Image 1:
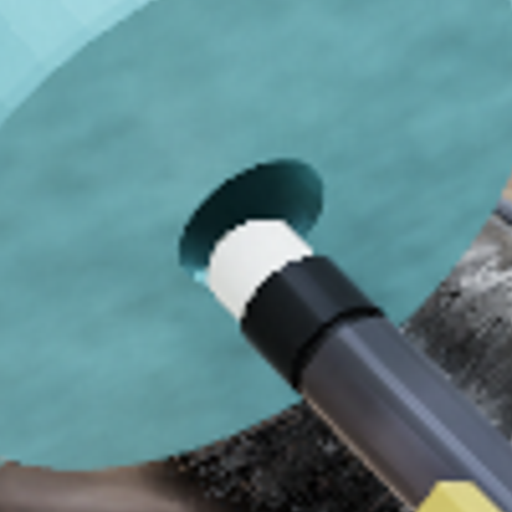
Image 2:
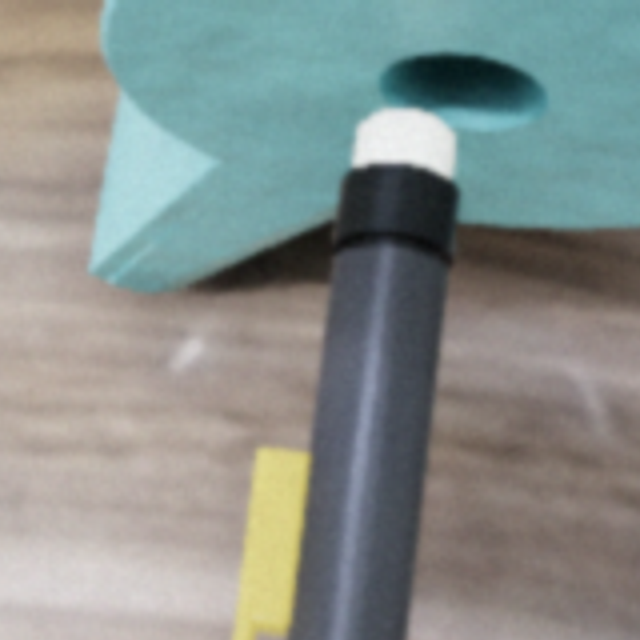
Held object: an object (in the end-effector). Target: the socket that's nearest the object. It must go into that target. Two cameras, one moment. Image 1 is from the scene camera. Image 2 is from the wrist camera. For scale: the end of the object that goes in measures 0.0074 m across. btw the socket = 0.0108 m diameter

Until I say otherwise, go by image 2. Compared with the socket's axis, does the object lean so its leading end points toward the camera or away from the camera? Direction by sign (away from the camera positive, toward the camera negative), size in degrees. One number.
3

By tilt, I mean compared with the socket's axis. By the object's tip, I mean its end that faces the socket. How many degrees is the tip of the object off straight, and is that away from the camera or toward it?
3°, away from the camera

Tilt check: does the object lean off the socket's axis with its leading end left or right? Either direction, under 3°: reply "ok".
ok

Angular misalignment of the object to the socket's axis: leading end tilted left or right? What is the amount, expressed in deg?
0°

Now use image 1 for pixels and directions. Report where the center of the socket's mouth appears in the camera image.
(253,223)

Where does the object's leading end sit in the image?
(242,252)

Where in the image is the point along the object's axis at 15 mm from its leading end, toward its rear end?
(390,403)

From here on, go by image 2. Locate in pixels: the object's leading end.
(408,126)

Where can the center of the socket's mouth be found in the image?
(463,93)

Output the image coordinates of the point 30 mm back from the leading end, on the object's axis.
(355,554)

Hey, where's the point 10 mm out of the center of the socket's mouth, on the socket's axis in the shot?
(447,223)

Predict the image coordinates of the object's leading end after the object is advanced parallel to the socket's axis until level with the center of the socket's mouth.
(413,88)

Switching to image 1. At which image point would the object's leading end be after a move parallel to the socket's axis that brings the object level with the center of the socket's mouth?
(216,220)

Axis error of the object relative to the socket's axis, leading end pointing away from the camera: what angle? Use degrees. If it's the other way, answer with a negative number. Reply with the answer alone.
1
